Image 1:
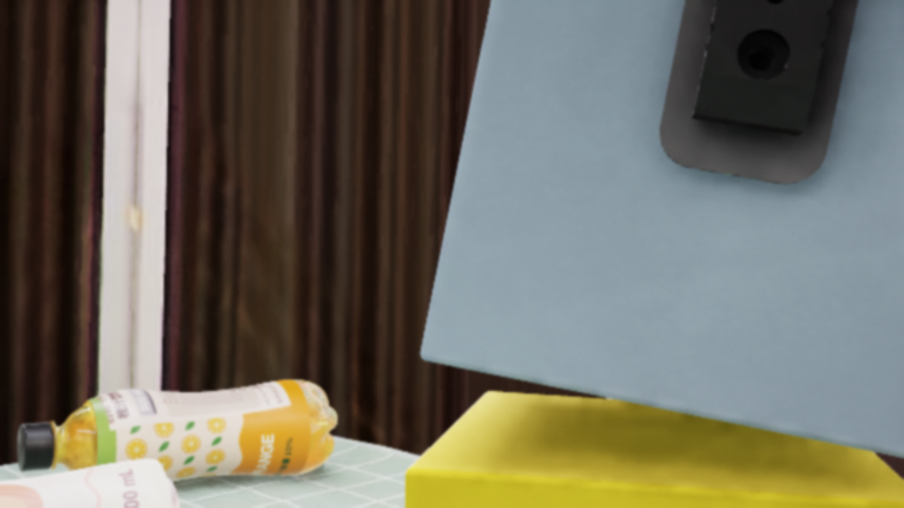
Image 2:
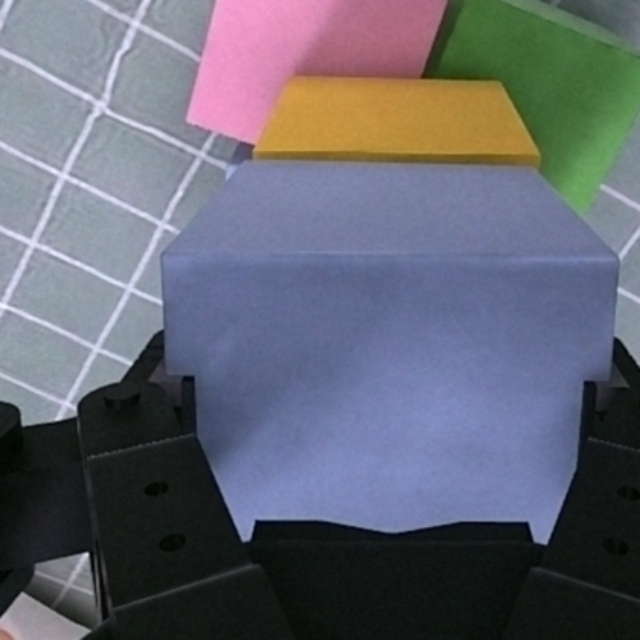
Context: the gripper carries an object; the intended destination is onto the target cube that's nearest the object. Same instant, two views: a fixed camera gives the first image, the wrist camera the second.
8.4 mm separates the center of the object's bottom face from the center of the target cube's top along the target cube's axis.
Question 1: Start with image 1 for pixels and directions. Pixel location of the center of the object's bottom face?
(655, 382)
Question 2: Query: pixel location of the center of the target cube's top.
(655, 432)
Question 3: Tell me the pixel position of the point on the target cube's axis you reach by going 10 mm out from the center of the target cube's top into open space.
(657, 374)
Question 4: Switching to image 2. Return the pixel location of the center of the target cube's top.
(393, 280)
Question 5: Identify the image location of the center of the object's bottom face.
(387, 298)
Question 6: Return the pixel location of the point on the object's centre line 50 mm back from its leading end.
(387, 400)
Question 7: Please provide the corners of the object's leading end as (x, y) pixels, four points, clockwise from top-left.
(243, 158), (536, 164), (518, 426), (249, 422)
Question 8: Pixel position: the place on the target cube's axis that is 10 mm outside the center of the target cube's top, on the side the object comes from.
(394, 300)
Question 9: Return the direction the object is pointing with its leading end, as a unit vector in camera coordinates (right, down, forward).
[-0.02, -0.23, 0.97]
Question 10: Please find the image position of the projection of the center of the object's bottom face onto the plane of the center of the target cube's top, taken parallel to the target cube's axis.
(387, 281)
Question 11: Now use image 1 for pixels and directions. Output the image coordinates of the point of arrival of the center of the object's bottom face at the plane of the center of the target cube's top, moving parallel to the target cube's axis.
(654, 430)
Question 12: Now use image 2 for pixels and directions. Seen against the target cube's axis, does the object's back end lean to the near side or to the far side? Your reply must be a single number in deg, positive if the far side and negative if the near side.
-9
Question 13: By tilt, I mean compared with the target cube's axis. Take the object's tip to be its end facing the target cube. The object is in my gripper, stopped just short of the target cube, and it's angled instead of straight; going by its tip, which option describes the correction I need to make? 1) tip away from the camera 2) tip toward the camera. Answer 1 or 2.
2
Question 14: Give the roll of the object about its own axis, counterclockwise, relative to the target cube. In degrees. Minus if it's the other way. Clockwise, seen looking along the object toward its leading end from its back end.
0
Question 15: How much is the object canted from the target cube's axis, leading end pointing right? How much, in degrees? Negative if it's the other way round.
0
